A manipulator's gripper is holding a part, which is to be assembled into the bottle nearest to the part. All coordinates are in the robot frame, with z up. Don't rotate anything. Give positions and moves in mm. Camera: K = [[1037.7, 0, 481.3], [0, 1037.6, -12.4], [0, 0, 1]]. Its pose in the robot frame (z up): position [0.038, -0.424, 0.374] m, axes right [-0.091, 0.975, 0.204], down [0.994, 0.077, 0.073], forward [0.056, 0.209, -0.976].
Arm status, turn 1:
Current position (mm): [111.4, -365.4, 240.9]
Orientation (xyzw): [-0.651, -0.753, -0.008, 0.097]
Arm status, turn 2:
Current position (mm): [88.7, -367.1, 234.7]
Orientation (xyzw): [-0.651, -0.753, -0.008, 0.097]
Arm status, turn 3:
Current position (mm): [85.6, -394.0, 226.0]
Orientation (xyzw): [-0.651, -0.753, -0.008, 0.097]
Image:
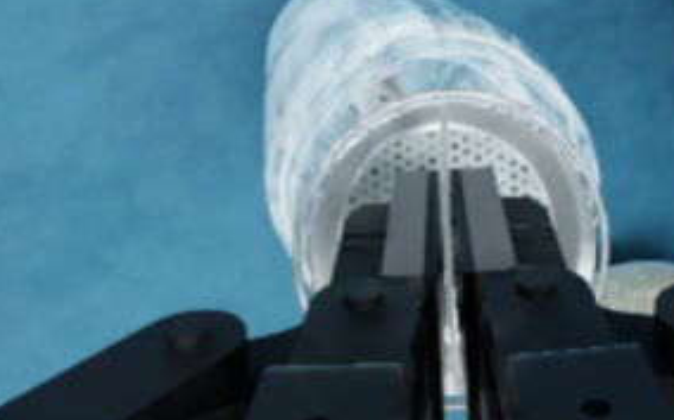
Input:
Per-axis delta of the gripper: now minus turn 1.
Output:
[-25.8, -28.6, -14.9]
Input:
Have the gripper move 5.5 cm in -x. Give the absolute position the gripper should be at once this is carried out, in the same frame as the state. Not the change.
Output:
[30.6, -394.0, 226.0]
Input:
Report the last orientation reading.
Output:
[-0.651, -0.753, -0.008, 0.097]
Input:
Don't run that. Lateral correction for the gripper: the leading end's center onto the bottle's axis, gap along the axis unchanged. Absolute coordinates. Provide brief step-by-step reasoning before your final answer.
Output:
Now at [85.6, -394.0, 226.0]
Move by [-1.9, 2.4, 0.0]
x: 85.6 - 1.9 = 83.7
y: -394.0 + 2.4 = -391.6
z: 226.0 + 0.0 = 226.0
Answer: [83.7, -391.6, 226.0]
